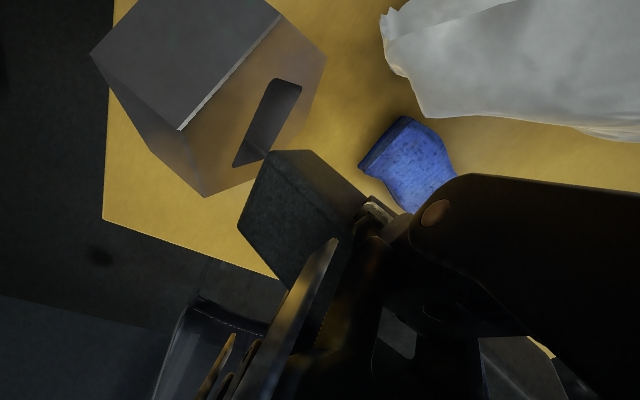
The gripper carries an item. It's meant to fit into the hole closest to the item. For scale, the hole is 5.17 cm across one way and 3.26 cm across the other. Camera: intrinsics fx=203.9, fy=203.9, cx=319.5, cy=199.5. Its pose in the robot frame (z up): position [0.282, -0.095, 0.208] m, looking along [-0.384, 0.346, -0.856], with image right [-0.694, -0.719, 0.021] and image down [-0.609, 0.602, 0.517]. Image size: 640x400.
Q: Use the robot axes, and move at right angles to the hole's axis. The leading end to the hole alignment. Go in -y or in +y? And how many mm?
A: -y, 20.1 mm

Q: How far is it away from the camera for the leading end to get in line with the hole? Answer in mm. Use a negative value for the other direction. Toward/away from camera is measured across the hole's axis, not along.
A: 3.0

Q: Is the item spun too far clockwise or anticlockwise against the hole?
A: anticlockwise

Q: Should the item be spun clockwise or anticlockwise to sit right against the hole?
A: clockwise

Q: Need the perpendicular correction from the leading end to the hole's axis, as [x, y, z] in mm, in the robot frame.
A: [-0.9, -20.1, -11.1]

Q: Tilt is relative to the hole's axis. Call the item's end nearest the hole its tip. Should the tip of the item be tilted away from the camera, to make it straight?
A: No

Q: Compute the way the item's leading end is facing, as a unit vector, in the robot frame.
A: [0.77, 0.20, -0.60]

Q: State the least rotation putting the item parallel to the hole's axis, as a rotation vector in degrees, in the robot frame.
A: [2, -14, -3]
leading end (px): [271, 186]
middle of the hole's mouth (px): [267, 127]
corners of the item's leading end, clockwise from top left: [265, 147], [308, 147], [274, 211], [233, 225]
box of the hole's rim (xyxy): [229, 75, 304, 169]
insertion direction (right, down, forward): [-0.76, -0.65, 0.05]
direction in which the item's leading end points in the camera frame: [-0.69, -0.66, 0.29]
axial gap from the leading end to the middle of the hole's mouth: 23.3 mm
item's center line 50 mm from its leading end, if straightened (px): [344, 249]
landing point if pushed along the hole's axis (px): [238, 158]
